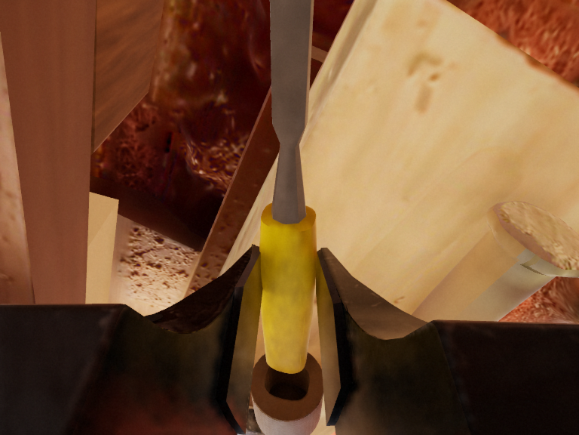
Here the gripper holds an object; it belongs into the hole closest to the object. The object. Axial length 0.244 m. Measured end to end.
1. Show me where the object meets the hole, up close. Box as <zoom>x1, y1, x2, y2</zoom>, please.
<zoom>190, 240, 370, 420</zoom>
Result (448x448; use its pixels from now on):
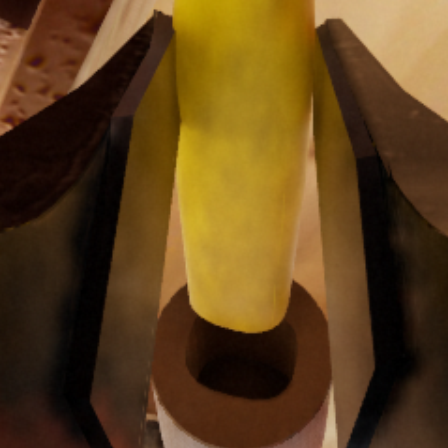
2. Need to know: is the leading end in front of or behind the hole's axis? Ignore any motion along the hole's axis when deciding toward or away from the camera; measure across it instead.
Behind
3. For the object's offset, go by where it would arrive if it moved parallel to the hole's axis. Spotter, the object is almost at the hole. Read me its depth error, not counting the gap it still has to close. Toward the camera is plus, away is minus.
-6.3 mm
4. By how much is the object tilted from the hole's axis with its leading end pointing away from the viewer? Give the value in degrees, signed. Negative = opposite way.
0.4
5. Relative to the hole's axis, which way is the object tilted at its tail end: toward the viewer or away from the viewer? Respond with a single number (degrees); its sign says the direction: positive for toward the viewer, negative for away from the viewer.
0.4
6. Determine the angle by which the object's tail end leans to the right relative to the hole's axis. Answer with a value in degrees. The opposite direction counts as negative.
1.0
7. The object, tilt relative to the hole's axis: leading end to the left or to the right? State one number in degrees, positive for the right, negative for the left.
-1.0
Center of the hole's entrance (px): [241, 349]
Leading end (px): [239, 302]
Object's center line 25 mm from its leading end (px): [240, 246]
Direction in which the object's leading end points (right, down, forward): [-0.01, 0.76, 0.65]
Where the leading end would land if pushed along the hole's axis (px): [240, 322]
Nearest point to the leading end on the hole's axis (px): [241, 329]
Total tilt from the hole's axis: 1.1 degrees
